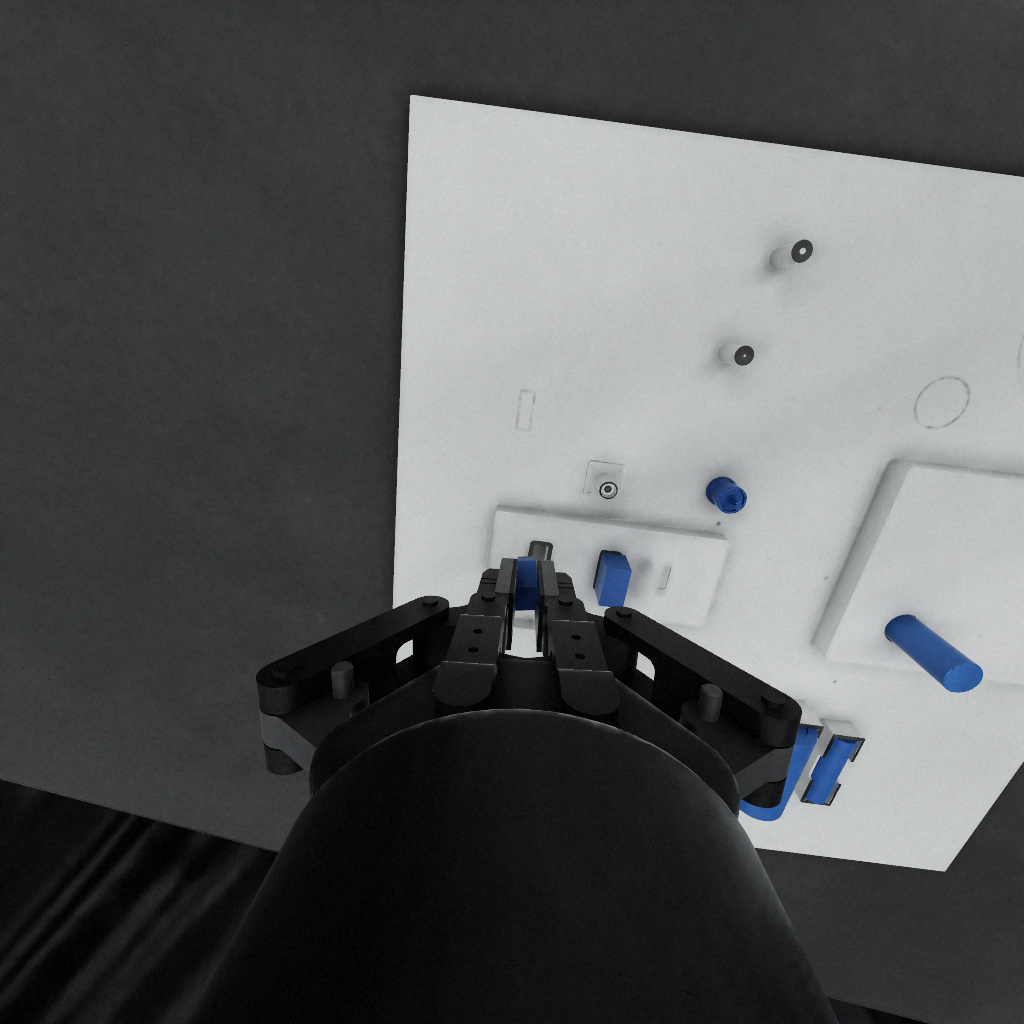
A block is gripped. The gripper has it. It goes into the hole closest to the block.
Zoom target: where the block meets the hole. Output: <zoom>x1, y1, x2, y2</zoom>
<zoom>430, 490, 590, 650</zoom>
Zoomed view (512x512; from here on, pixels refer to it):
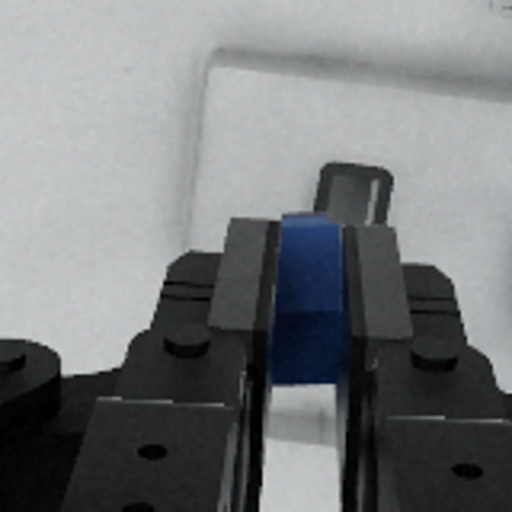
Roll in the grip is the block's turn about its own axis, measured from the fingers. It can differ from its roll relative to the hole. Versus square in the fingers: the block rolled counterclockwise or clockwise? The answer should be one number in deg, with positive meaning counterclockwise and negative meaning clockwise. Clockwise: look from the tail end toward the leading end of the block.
6
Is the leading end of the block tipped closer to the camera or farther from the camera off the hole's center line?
Farther
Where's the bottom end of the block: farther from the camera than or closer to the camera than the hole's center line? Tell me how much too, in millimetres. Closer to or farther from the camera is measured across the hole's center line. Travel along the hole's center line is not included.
Closer, 7.8 mm
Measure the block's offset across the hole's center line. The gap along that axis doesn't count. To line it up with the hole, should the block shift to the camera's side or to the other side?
the other side
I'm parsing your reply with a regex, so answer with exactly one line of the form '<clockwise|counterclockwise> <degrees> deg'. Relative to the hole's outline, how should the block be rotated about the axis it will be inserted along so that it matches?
clockwise 11 deg
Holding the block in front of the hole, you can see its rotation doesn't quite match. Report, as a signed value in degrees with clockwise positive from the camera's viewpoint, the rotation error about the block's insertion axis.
-11 degrees
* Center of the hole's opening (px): [347, 231]
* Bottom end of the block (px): [307, 272]
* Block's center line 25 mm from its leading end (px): [306, 343]
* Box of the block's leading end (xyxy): [281, 211, 333, 333]
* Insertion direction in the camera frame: [0.04, -0.36, 0.93]
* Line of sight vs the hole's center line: 27°
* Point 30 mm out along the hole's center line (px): [349, 331]
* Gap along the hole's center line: 27.4 mm
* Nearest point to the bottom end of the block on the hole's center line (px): [349, 321]
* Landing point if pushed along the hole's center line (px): [310, 187]
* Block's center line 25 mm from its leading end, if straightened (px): [304, 371]
